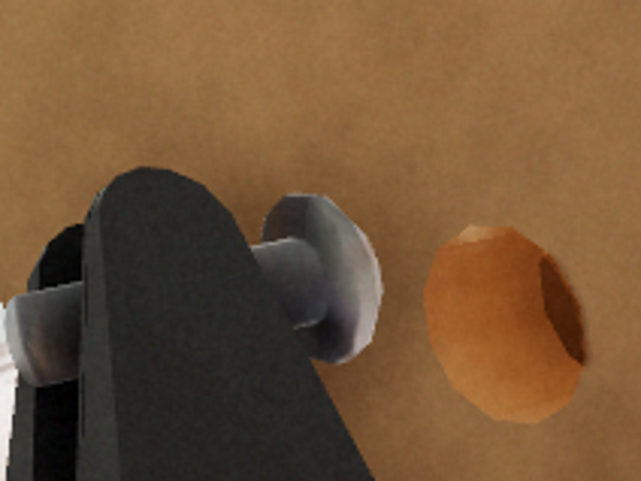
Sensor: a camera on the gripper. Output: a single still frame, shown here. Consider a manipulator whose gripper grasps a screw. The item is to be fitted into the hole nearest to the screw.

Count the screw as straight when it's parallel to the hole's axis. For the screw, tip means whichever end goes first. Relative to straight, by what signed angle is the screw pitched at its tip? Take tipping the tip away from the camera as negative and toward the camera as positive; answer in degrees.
+12.4°
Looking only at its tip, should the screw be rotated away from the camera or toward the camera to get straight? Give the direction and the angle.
Away from the camera, 12.4°
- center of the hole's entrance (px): (502,324)
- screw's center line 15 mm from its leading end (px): (115,322)
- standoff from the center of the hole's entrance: 12.5 mm
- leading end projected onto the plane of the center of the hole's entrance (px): (486,240)
